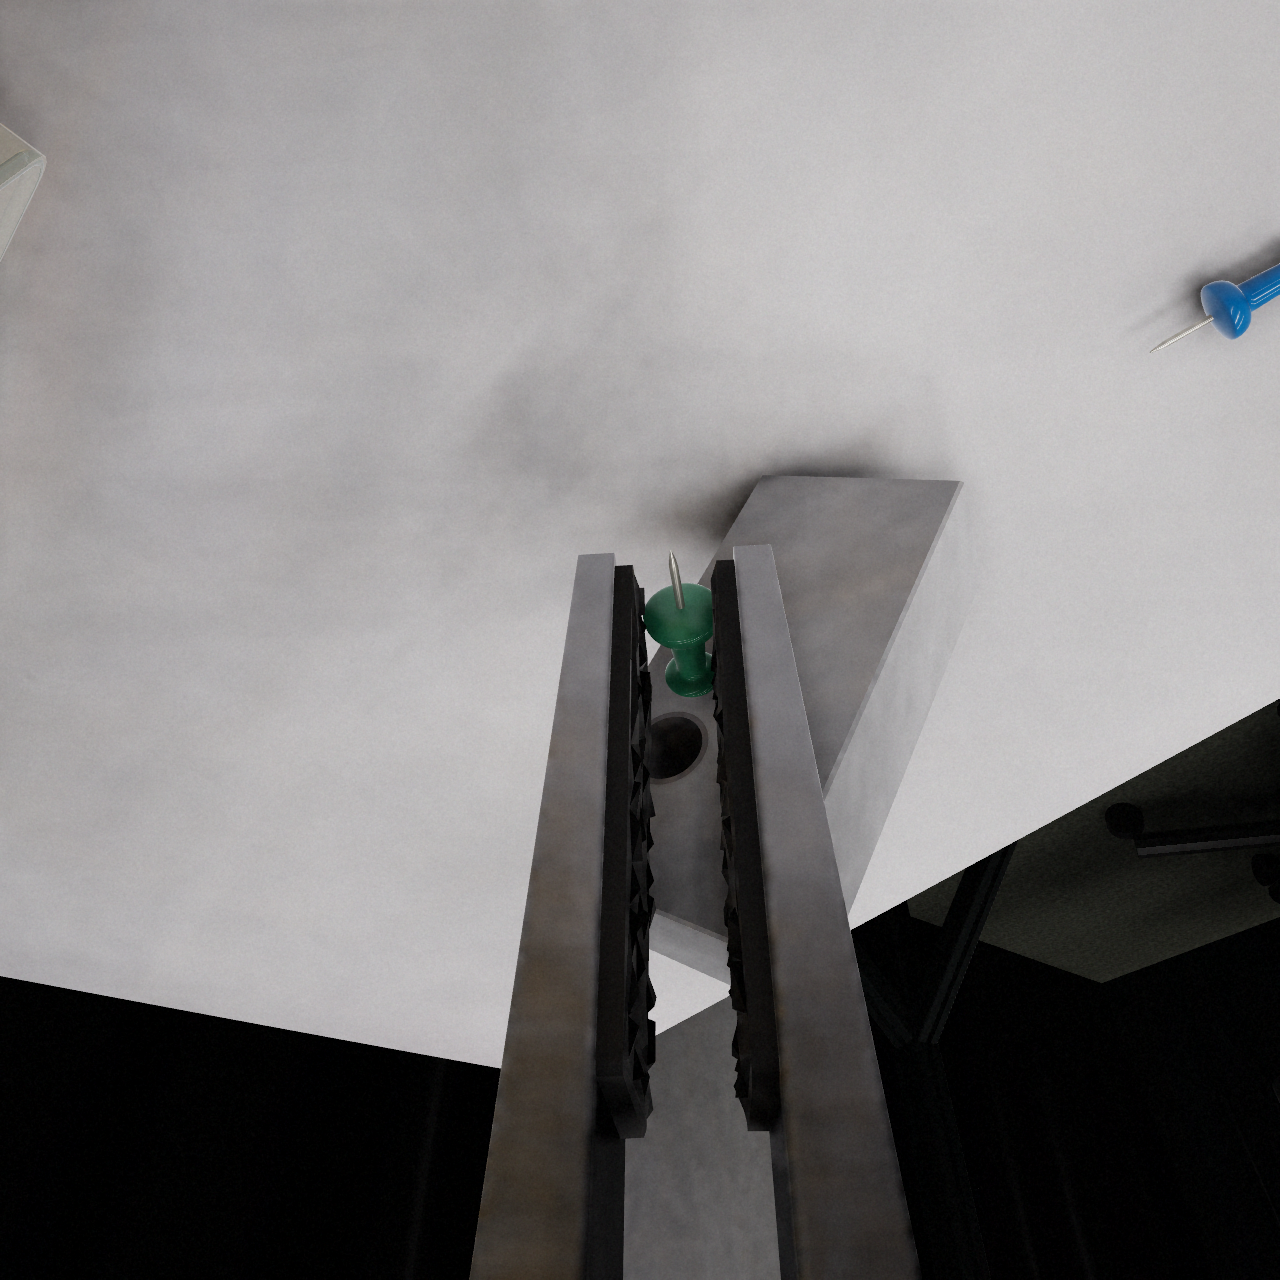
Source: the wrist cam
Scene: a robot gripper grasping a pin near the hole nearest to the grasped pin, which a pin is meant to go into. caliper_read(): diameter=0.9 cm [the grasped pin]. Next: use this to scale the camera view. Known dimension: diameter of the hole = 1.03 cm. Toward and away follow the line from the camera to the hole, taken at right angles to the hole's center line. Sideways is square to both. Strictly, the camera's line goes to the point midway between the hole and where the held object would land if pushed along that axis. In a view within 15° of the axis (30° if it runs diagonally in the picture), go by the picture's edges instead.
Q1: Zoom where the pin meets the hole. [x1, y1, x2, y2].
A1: [510, 500, 970, 960]
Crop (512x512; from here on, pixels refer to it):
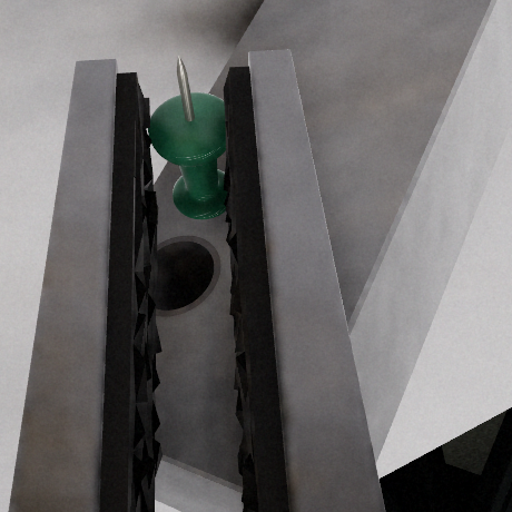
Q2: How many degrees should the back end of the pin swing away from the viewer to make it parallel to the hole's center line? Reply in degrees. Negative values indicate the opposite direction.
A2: 9
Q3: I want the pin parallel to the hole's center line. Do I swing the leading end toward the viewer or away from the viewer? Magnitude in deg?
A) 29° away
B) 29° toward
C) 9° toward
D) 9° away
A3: C
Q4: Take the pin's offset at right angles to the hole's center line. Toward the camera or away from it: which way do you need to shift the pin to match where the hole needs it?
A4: Away
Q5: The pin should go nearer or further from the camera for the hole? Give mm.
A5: Further, 5.0 mm.
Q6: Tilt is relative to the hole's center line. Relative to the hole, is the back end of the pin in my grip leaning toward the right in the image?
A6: Yes
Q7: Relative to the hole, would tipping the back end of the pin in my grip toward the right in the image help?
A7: No
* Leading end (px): (204, 195)
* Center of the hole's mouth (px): (175, 274)
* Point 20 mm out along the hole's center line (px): (110, 177)
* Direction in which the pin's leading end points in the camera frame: [0.16, 0.63, 0.76]
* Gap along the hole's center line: 14.8 mm
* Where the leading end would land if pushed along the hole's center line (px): (245, 267)
